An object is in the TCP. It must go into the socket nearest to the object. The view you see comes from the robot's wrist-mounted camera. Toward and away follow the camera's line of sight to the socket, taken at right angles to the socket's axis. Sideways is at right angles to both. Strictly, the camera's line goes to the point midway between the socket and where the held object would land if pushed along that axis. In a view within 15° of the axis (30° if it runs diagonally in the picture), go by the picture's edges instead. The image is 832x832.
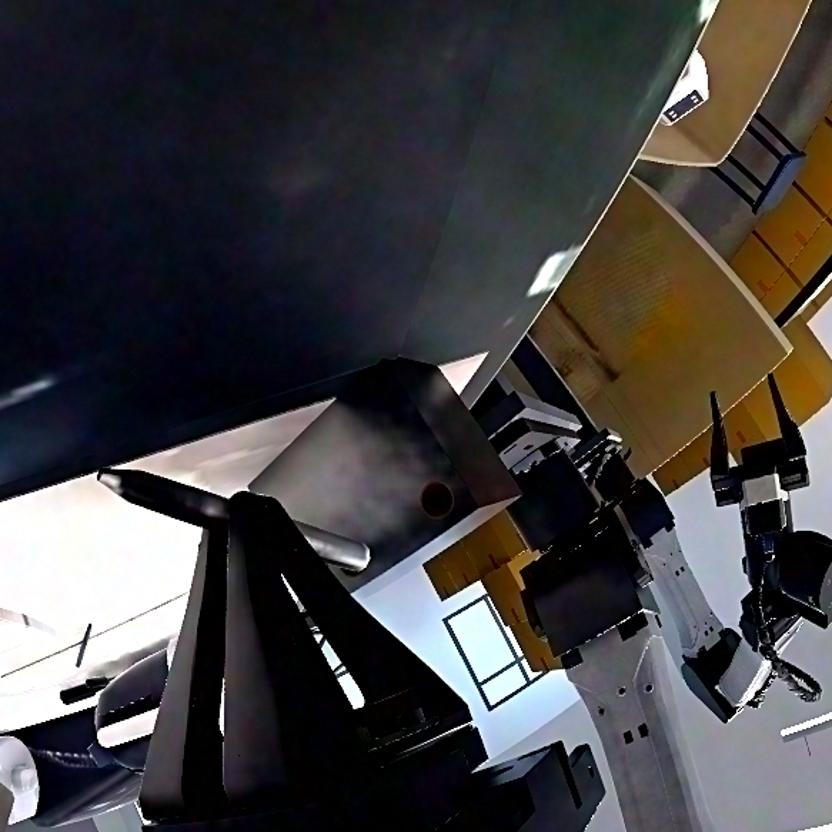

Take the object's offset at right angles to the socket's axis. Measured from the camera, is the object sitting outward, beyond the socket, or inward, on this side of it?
Inward

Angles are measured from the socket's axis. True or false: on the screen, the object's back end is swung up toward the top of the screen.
True

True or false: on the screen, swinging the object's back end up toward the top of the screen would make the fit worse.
True

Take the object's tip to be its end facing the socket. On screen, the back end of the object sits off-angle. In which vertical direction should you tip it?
Down
